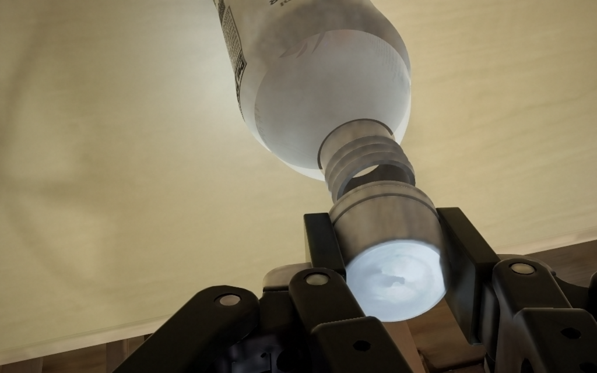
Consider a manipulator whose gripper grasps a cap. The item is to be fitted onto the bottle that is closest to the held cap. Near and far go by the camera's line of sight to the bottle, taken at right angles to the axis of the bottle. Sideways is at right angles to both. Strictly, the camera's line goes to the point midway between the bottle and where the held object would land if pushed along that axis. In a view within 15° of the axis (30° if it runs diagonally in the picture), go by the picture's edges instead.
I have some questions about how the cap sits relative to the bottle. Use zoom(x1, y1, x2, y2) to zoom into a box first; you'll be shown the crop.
zoom(290, 120, 480, 310)
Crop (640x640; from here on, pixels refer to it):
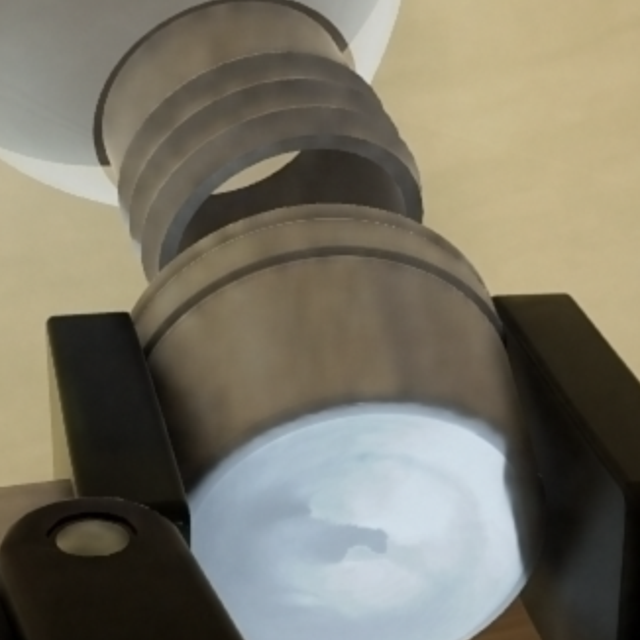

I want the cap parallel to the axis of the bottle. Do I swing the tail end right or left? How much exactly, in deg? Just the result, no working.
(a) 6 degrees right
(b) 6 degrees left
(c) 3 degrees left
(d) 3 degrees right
a

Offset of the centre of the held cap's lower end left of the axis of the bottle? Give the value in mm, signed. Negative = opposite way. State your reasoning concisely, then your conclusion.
Leading end at (305, 361), bottle at (291, 245)
Gap along the axis ≈ 13.9 mm
Pushed straight on, it lands at (257, 257)
Its miss has a component of 36.4 px left
Scale that way ≈ 11.09 px/mm
Offset = 36.4 / 11.09 = 3.3 mm
=> 3.3

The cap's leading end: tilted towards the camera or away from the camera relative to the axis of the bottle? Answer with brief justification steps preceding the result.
Leading end at (305, 361)
20 mm back along its center line: (349, 521)
If it were straight, that would be at (386, 535)
The difference has a component of 24.7 px towards the camera
At about 7.95 px/mm, that's 24.7 / 7.95 = 3.1 mm
Its tail end leans asin(3.1 / 20) = 9° that way, so its leading end points away from the camera
=> away

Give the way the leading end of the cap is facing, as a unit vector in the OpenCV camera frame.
[-0.05, -0.56, 0.83]

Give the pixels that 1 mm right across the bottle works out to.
11.1

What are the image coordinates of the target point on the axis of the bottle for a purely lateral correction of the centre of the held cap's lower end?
(342, 348)
